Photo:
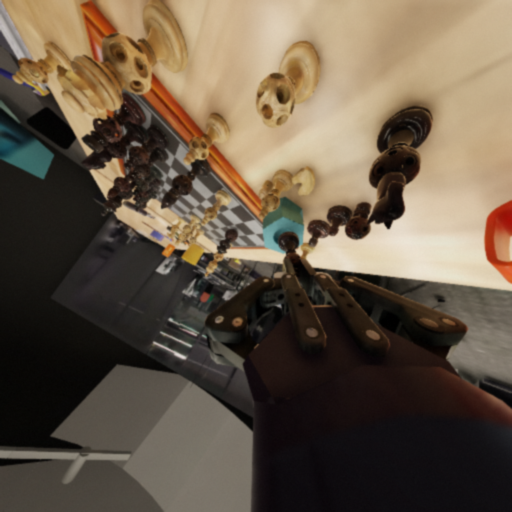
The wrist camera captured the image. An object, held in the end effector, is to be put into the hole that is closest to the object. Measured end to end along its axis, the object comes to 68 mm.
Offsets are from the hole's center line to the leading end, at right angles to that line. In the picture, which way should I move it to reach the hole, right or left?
left
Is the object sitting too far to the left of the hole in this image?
No
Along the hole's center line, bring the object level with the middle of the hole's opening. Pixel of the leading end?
(286, 233)
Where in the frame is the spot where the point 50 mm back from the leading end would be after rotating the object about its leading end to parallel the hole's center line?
(292, 267)
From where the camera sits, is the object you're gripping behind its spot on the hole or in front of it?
In front
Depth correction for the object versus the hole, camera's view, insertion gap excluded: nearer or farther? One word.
farther
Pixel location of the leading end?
(288, 240)
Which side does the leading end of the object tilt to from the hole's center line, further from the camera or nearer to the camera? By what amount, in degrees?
Further, 1 degree
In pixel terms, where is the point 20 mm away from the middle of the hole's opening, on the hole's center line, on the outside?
(284, 245)
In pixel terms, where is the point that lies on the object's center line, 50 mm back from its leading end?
(293, 266)
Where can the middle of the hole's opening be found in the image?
(283, 237)
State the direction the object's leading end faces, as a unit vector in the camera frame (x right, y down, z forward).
[0.04, -0.65, 0.76]
